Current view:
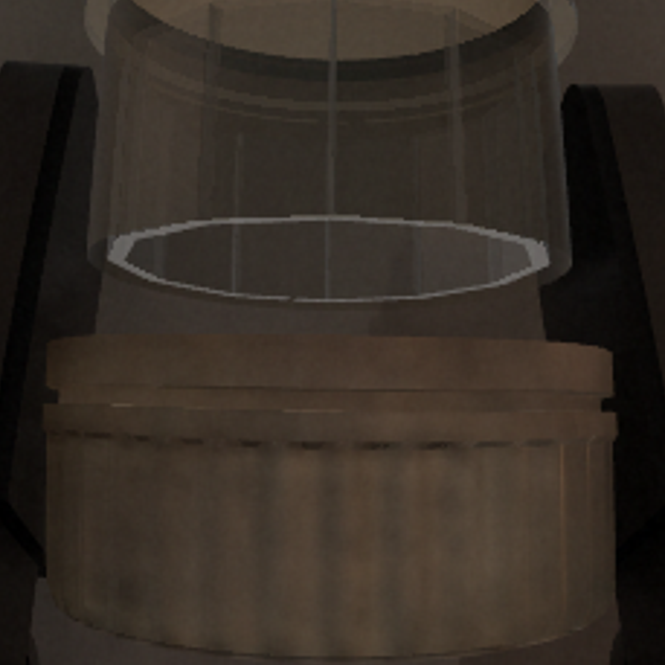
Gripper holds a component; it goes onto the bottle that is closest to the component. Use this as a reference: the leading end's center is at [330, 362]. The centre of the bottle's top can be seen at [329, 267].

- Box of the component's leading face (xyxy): [48, 333, 611, 379]
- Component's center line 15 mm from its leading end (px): [331, 561]
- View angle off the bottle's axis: 79°
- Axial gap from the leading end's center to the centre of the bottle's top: 8 mm
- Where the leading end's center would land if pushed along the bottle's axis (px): [330, 255]
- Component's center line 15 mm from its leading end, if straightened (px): [331, 562]

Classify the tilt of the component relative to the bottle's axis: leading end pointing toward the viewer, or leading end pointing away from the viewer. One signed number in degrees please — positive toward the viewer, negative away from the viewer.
1

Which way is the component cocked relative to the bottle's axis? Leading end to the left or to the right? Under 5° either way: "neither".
neither

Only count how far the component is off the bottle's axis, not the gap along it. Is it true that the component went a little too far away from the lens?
No
